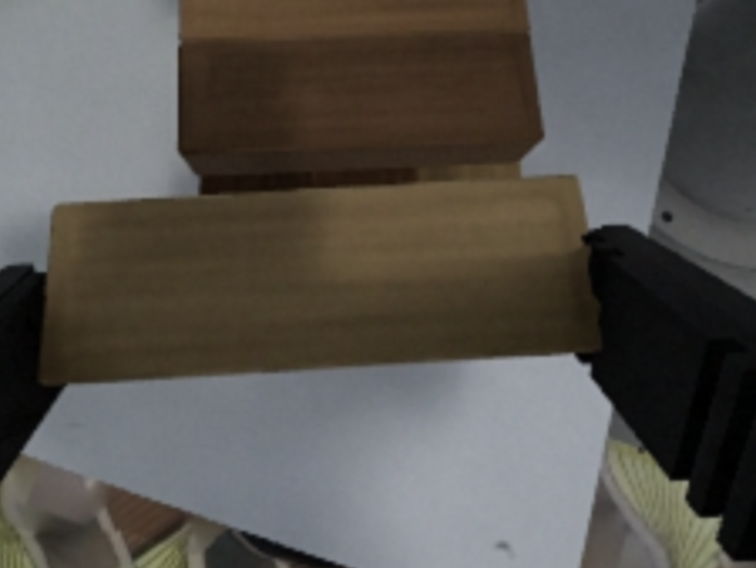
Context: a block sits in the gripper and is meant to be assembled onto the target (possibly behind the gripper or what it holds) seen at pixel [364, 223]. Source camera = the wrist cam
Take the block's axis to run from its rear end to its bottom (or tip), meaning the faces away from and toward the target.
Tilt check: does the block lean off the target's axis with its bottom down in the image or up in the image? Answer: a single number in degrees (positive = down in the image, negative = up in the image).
4

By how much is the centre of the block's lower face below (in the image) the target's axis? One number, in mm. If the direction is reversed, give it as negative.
16.3

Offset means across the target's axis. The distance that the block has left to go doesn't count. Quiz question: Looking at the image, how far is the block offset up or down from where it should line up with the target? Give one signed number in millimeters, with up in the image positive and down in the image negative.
-16.3 mm

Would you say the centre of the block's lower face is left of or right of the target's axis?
left

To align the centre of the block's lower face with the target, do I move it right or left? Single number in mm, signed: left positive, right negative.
-8.1
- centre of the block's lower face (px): [324, 291]
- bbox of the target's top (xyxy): [306, 166, 425, 282]
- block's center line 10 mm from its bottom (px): [322, 278]
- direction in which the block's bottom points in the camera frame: [0.00, 0.26, 0.97]
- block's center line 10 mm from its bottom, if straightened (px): [325, 282]
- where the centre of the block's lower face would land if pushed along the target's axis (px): [323, 304]
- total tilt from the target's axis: 4°
